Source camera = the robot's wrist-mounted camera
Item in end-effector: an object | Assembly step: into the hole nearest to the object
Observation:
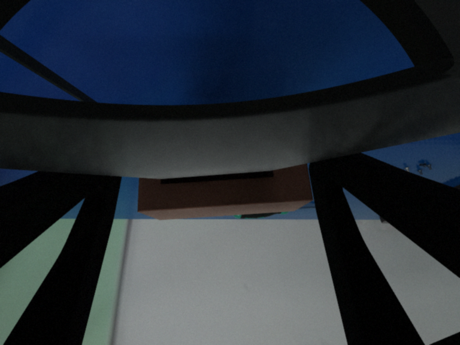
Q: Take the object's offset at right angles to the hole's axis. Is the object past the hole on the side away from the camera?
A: No

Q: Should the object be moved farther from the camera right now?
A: Yes

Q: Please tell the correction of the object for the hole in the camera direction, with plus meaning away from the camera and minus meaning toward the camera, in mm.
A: +1.7 mm

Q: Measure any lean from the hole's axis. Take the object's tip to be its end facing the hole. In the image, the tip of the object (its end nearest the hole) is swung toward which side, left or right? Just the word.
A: left

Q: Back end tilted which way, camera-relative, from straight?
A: Toward the camera.

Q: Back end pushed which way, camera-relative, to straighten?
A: Away from the camera.

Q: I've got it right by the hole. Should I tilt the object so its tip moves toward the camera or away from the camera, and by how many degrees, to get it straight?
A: Tip toward the camera, 15.2°
